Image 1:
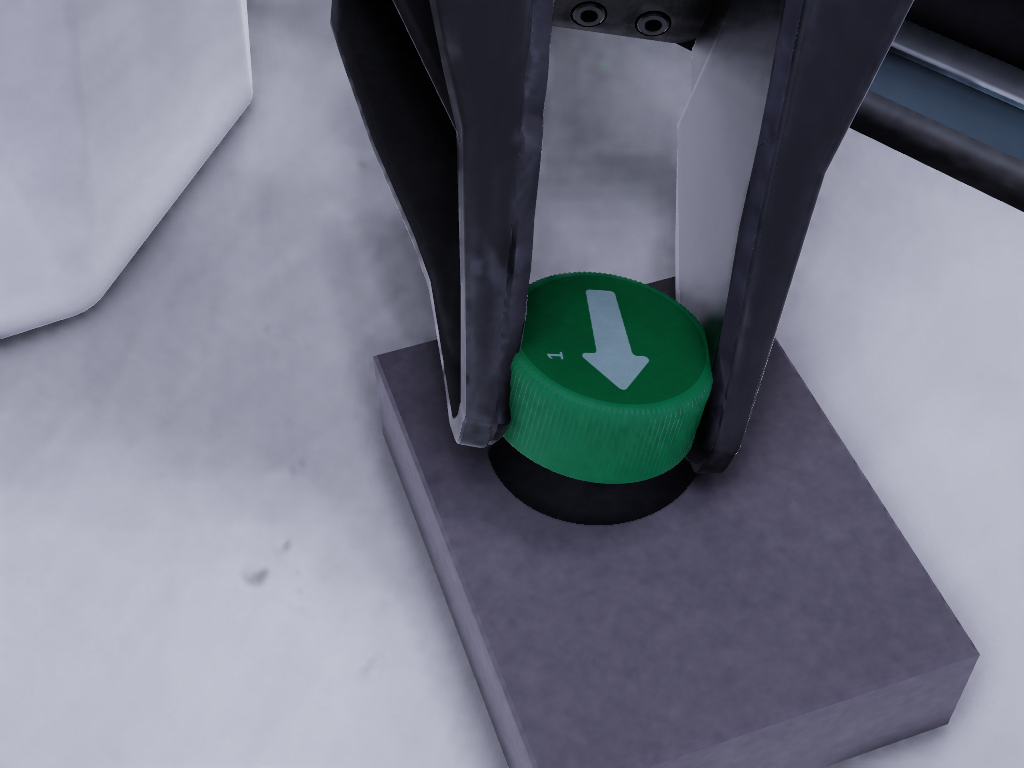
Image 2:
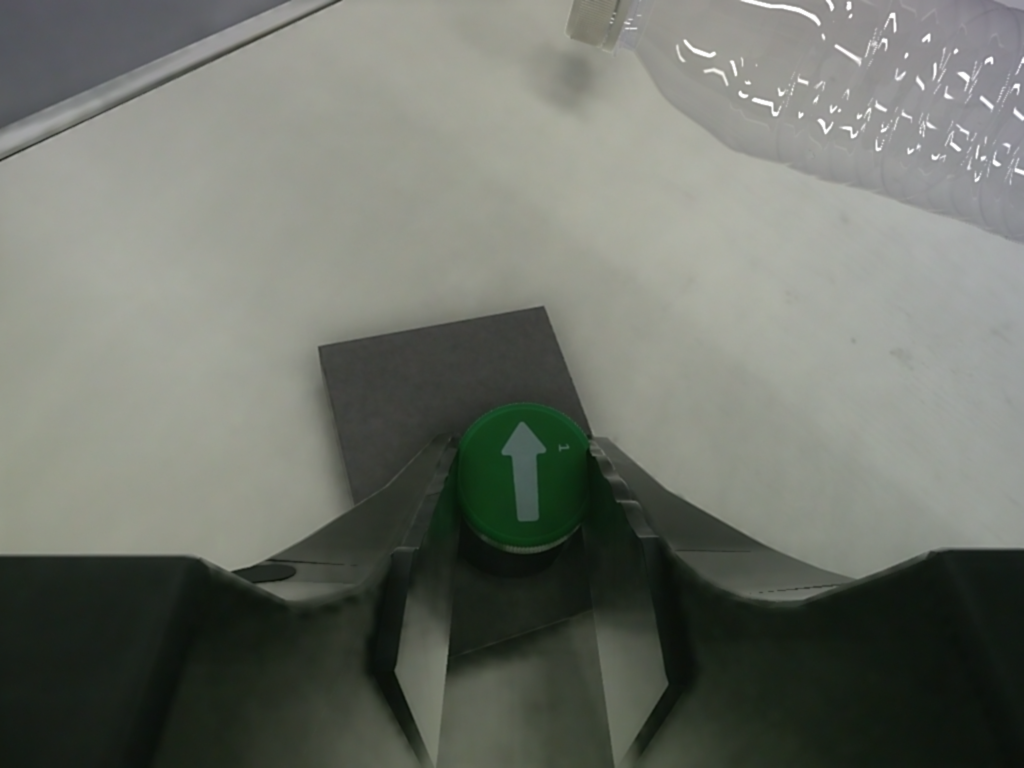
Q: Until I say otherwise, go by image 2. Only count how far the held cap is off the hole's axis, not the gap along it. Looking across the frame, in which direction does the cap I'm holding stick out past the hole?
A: To the right.
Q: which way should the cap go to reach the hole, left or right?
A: left
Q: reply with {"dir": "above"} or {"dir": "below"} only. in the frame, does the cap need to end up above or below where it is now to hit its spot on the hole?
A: {"dir": "below"}
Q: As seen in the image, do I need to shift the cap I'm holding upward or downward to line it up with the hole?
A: downward
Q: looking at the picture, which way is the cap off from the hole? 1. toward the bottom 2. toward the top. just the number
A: 2
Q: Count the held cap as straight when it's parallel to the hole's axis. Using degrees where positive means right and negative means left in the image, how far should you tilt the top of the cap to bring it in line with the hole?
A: 11°
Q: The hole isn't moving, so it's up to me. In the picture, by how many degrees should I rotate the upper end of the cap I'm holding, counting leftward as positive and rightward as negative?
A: -11°
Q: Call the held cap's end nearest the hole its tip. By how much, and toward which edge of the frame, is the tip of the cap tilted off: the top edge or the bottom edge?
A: 7° toward the top edge
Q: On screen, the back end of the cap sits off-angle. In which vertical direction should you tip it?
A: Up
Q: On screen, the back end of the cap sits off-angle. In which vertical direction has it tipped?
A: Down
